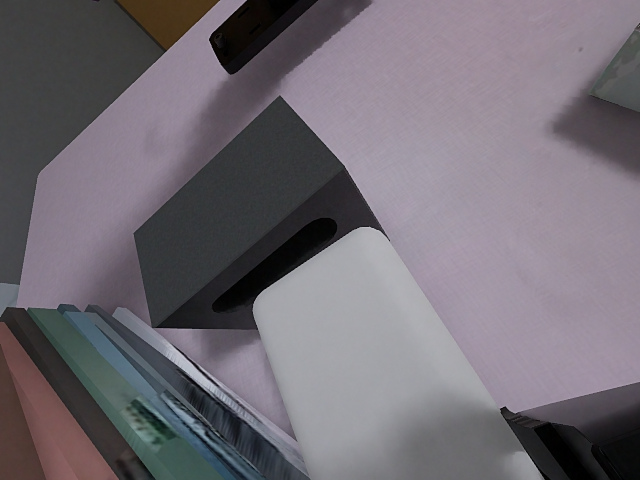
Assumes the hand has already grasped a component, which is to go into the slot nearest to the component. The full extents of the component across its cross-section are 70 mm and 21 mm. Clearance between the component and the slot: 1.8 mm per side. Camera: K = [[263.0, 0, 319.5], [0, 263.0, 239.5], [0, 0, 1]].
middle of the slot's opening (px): (275, 269)
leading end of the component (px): (309, 262)
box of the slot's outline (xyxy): [212, 217, 336, 313]
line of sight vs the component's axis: 69.2 degrees
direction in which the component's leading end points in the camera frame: [-0.43, -0.81, 0.41]
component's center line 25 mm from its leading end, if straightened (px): (337, 308)
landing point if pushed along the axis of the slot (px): (300, 248)

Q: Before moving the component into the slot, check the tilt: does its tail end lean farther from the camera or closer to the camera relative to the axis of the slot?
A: farther

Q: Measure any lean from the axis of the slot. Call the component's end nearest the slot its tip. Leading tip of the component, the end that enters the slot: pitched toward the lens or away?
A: Toward the lens

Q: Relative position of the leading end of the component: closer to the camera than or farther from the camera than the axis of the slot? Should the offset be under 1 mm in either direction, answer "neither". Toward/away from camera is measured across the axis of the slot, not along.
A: closer

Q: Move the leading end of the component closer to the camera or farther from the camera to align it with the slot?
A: farther

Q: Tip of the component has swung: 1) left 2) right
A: 2

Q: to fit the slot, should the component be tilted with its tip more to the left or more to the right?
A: left

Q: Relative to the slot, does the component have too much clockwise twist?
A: No.

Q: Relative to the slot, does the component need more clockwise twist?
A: Yes.
